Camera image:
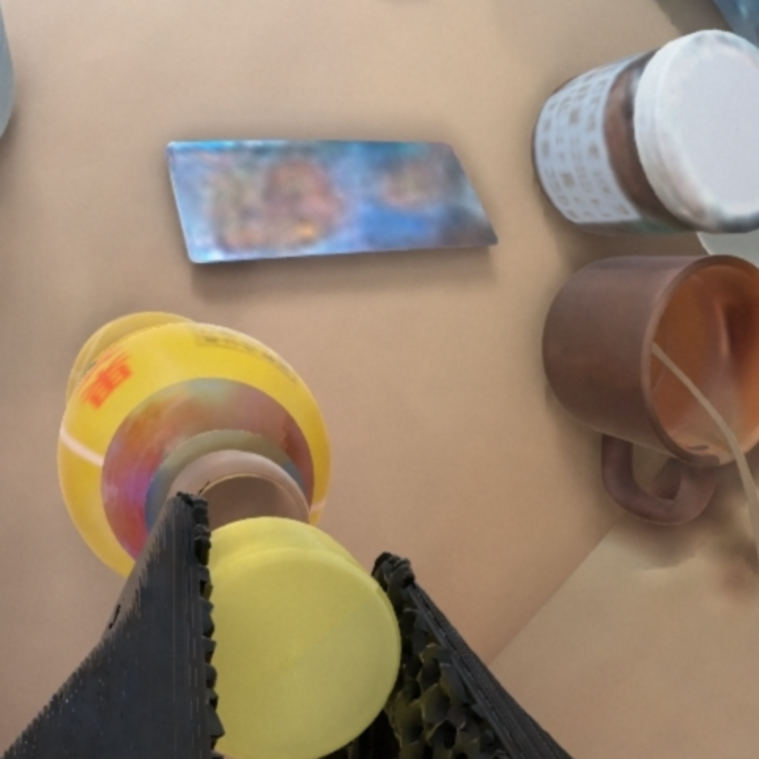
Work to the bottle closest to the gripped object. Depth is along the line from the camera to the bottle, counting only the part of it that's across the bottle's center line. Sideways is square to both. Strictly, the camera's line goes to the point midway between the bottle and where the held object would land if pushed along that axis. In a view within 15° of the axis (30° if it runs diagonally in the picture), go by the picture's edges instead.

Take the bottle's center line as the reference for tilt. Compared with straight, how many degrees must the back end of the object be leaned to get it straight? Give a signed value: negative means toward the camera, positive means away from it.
+5°

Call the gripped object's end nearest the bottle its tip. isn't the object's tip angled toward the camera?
no

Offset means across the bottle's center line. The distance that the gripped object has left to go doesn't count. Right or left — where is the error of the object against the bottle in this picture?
Left

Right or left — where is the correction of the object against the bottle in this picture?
Right

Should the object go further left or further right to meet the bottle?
right
